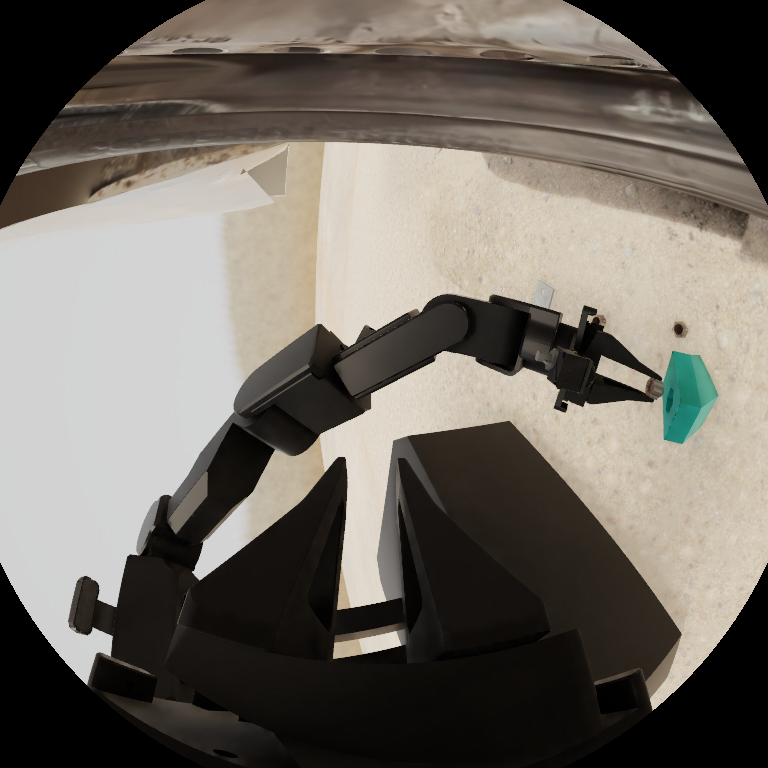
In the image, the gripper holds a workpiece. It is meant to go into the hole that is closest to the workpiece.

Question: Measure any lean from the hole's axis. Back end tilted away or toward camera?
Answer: toward
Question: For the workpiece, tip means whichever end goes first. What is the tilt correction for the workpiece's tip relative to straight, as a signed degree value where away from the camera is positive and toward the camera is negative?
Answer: -19°
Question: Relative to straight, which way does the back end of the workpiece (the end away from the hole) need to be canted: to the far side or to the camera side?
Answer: Far side
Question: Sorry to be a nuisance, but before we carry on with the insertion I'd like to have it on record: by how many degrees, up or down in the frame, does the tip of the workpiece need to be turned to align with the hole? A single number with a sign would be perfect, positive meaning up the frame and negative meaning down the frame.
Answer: +6°
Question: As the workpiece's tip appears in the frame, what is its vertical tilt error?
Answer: Tip tilted down
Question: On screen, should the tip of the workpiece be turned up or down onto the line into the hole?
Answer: up
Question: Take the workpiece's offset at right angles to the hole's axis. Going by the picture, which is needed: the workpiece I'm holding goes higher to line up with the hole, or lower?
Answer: lower
